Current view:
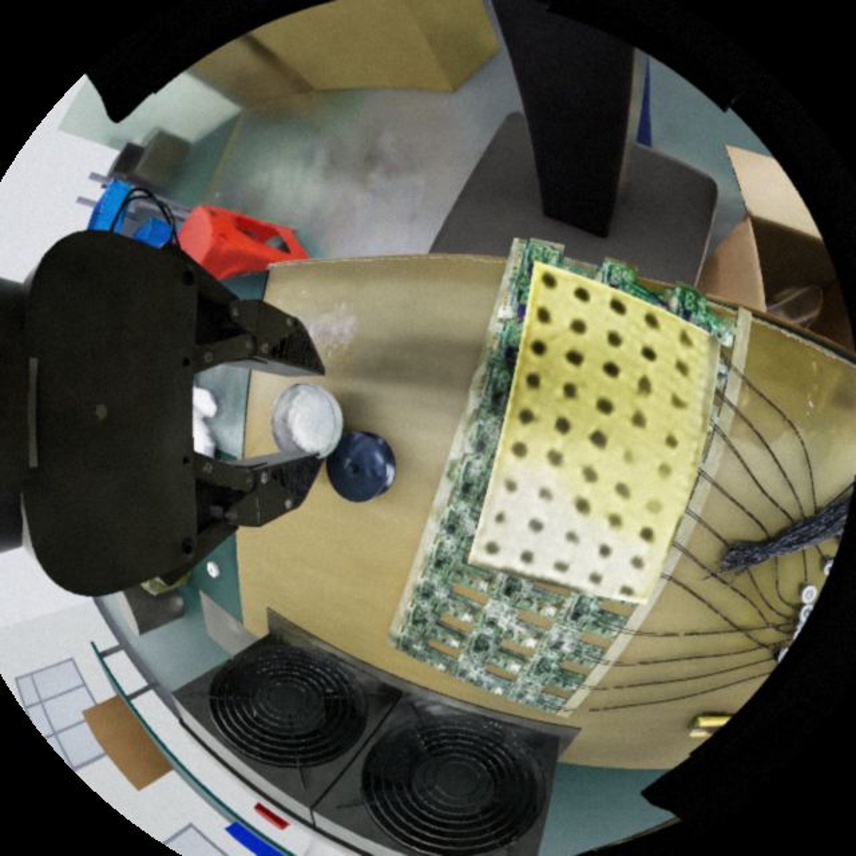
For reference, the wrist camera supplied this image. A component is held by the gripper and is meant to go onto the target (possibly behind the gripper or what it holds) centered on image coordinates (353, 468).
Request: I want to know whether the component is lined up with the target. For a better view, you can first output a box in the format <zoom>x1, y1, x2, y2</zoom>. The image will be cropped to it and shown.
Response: <zoom>220, 320, 490, 590</zoom>
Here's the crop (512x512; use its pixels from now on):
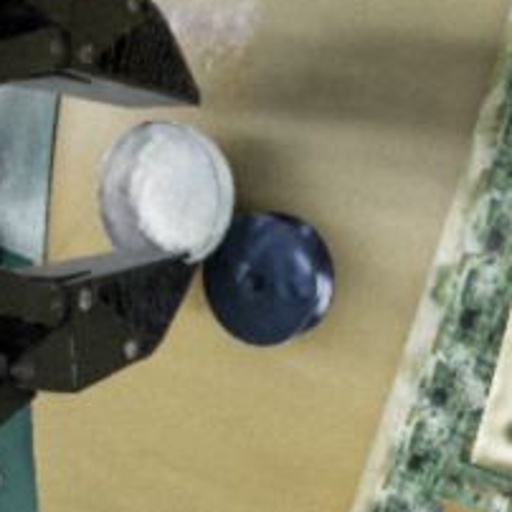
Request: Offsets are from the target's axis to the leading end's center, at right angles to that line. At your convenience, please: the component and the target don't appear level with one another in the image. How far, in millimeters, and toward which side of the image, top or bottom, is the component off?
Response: Toward the top, 29.8 mm
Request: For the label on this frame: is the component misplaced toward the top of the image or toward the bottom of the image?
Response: Top
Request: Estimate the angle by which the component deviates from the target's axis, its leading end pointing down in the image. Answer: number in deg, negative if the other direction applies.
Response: -2
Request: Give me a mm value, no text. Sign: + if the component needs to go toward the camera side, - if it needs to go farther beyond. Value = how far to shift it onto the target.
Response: 24.4
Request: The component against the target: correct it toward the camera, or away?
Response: toward the camera
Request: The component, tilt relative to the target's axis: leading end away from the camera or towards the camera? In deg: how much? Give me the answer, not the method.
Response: away, 10°
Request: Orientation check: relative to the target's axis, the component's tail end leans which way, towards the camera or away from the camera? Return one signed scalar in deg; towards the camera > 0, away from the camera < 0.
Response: +10
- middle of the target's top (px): (254, 281)
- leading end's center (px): (169, 195)
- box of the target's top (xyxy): [201, 214, 312, 346]
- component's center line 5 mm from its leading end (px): (160, 196)
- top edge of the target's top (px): (244, 214)
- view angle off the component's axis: 31°
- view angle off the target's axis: 35°
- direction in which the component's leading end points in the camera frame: [0.20, -0.05, 0.98]
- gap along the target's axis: 5.5 mm
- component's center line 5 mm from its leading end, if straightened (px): (158, 196)
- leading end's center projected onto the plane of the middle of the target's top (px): (180, 195)
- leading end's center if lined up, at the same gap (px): (243, 284)
